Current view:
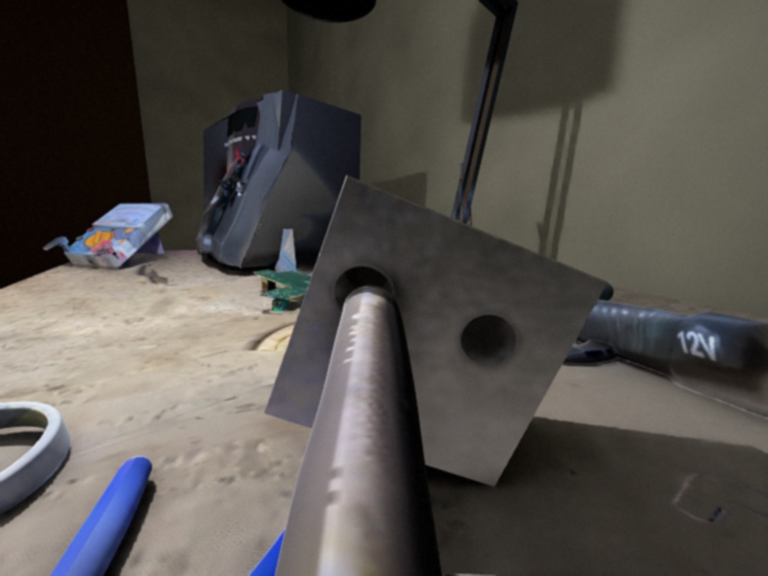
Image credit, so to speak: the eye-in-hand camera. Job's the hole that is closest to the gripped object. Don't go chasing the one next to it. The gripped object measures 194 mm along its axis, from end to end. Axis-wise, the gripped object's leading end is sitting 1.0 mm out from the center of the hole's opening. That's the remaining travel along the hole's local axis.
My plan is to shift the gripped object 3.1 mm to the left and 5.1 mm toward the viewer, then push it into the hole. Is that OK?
Not yet. Swing the gripped object's rear end 3.6 degrees toward the viewer, pivoting on its leading end. Then make that move, and guide it straight in.
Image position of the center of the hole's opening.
(363, 294)
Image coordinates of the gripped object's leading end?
(371, 310)
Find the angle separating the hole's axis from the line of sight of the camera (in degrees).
14.7 degrees
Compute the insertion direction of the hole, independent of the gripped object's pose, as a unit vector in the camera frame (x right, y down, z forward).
[-0.02, -0.23, 0.97]
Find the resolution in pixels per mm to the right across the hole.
3.0
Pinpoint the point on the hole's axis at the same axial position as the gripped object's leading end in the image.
(363, 295)
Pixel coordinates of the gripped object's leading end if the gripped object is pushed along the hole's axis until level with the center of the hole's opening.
(371, 309)
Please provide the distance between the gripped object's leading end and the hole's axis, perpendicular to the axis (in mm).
5.9 mm
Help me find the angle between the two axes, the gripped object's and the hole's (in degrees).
3.7 degrees
